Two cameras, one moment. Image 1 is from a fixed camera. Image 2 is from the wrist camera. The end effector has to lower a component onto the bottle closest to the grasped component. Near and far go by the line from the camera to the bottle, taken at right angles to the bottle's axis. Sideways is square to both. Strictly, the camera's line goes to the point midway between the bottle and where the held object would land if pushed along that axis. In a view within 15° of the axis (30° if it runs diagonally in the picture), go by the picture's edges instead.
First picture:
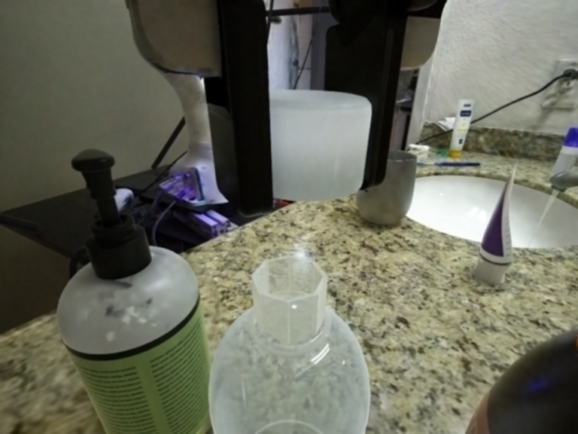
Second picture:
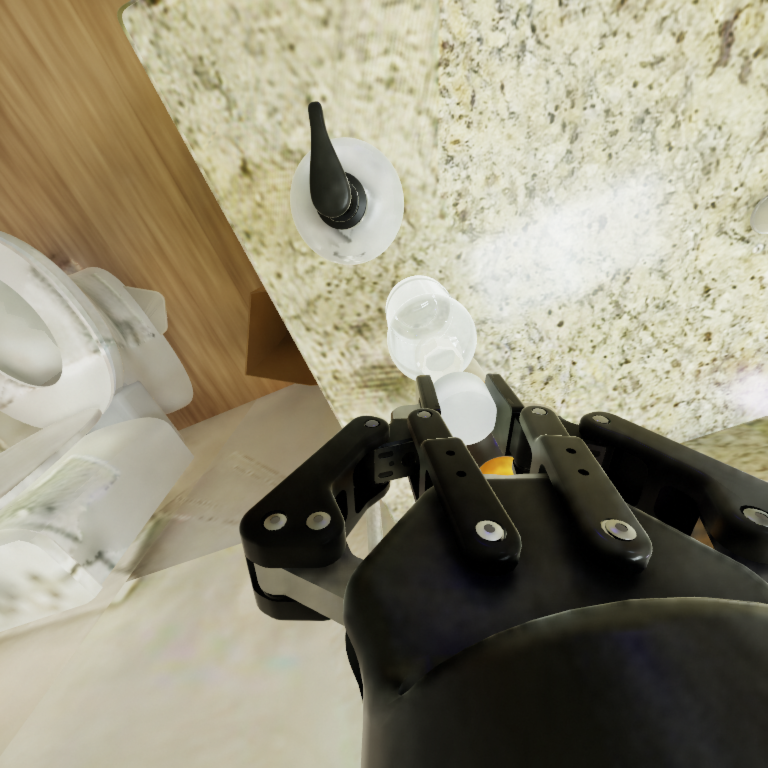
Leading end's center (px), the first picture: x=303, y=177
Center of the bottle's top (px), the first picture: x=289, y=275
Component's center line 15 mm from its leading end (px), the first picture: x=306, y=115
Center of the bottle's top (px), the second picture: x=442, y=365
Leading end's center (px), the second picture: x=457, y=398
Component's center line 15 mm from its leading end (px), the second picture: x=463, y=415
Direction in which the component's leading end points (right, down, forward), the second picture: [0.00, -0.46, 0.89]
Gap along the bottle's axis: 32.7 mm
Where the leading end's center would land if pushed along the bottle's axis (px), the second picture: x=445, y=372
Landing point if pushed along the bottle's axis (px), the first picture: x=301, y=281
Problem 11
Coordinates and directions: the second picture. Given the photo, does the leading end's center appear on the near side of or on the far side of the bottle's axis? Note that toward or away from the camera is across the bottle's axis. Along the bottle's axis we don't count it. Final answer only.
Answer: Far side
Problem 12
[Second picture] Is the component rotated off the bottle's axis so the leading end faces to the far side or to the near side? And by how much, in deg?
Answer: Near side, 3°
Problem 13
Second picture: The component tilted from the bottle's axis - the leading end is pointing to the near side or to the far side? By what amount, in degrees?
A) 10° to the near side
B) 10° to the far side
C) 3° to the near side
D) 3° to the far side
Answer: C
